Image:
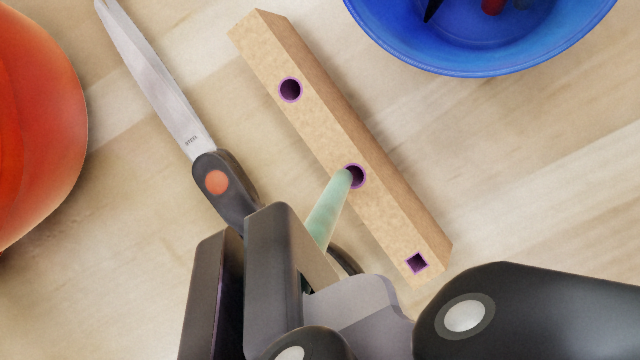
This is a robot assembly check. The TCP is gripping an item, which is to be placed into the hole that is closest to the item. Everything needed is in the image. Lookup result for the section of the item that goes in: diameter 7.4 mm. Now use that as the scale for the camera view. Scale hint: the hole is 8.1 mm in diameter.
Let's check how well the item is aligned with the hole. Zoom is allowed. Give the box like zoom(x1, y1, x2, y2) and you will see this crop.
zoom(300, 120, 400, 220)
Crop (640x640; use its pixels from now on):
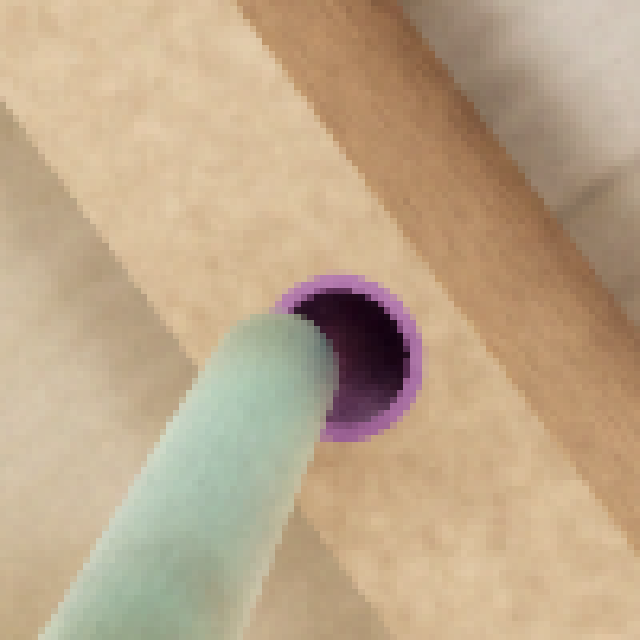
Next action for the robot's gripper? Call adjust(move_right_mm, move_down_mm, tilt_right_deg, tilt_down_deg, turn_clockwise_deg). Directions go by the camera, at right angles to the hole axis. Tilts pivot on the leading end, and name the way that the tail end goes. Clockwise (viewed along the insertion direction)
adjust(3.6, -0.7, -8, 0, 0)
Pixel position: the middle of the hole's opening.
x=340, y=357
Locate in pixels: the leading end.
x=276, y=369
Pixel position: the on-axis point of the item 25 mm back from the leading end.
x=241, y=439
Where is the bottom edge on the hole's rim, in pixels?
x=340, y=426
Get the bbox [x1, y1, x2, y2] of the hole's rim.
[273, 289, 408, 426]
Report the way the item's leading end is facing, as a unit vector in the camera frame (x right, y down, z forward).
[0.11, -0.15, 0.98]
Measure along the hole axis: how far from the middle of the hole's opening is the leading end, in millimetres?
Unclear when looking along the axis: roughly 0 to 8 mm. A side view would help.
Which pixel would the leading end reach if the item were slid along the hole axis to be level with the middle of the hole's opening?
x=280, y=367
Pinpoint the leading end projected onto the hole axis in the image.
x=337, y=360
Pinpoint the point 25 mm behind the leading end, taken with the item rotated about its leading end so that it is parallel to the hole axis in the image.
x=172, y=439
